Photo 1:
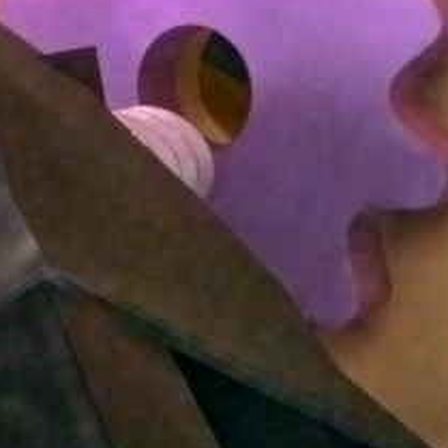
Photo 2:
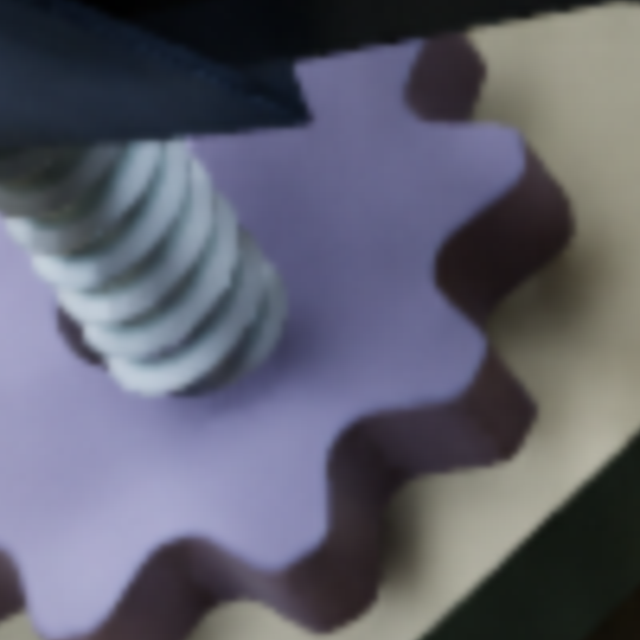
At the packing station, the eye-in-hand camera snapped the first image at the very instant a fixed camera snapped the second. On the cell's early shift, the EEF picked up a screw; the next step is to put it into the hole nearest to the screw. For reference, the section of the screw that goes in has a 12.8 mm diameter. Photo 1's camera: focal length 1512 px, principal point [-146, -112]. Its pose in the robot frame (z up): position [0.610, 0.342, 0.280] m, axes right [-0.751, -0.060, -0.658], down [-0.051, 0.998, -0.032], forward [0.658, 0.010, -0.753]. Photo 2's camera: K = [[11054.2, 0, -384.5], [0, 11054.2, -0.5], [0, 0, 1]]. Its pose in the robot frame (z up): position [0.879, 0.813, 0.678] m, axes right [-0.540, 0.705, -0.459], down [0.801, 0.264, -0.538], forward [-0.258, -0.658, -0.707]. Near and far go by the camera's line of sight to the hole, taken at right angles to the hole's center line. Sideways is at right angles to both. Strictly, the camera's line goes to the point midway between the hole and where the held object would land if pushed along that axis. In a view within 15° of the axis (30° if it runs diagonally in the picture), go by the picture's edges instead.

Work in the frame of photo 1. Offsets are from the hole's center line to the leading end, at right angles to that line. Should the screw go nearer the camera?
Yes
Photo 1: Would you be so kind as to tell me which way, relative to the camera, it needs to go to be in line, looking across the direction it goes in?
Toward the camera
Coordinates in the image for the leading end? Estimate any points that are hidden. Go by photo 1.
[168, 159]
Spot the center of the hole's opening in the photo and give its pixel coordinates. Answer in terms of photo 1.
[192, 89]
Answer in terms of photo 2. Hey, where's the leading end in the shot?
[212, 330]
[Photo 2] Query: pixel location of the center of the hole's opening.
[146, 282]
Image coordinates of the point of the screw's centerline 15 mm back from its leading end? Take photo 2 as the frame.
[118, 200]
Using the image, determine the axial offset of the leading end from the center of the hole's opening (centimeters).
0.1 cm
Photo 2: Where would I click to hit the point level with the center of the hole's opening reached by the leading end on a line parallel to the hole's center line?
[217, 336]
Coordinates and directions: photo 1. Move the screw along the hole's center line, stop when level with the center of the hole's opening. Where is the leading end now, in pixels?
[172, 158]
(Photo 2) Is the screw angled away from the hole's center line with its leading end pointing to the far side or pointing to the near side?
near side
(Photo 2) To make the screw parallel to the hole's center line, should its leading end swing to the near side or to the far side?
far side
